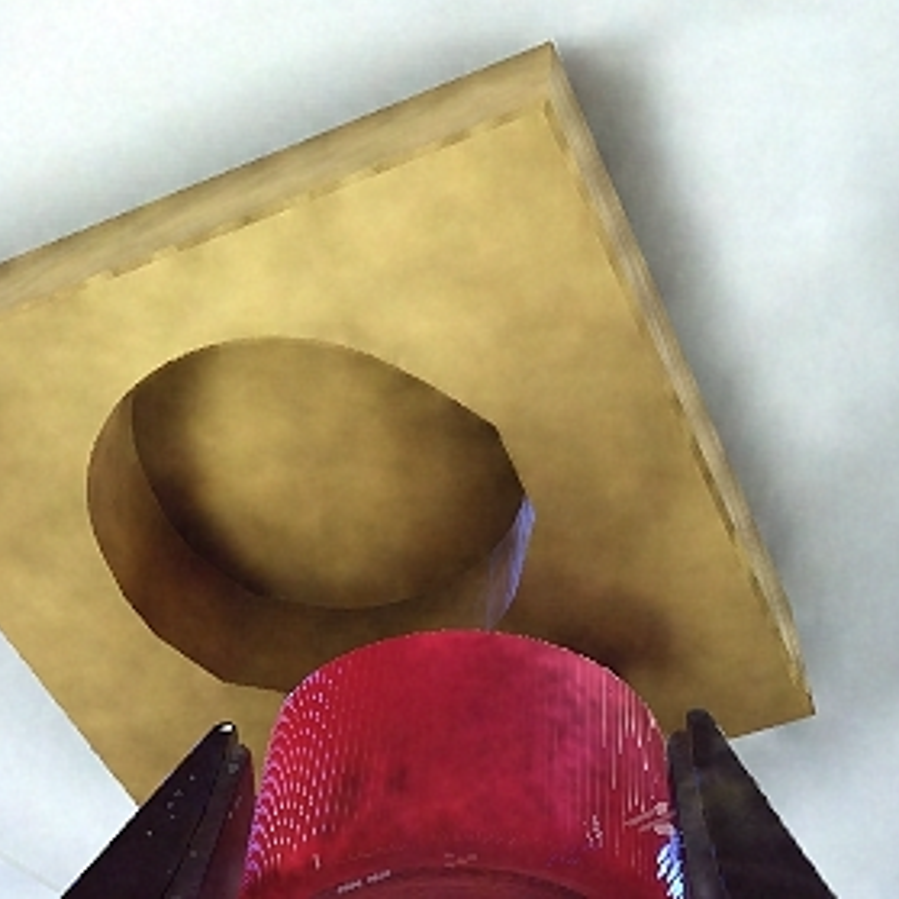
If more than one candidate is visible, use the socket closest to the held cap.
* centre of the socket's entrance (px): (309, 532)
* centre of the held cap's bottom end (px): (478, 758)
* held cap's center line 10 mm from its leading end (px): (471, 874)
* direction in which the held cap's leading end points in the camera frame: [0.00, -0.55, 0.83]
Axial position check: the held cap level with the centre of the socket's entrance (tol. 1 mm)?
no
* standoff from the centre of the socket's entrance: 7 mm
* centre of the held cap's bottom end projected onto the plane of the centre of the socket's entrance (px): (483, 698)
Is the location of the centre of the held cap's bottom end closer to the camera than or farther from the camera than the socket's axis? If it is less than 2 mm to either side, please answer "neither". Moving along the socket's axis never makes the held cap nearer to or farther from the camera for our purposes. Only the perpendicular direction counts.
farther
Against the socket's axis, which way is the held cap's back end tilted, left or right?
right
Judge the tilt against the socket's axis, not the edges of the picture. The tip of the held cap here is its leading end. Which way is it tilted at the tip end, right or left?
left
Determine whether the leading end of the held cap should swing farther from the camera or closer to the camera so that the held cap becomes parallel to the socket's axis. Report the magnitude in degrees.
7° farther
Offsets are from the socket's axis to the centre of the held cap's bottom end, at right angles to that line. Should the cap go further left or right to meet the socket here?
left
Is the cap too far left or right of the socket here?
right
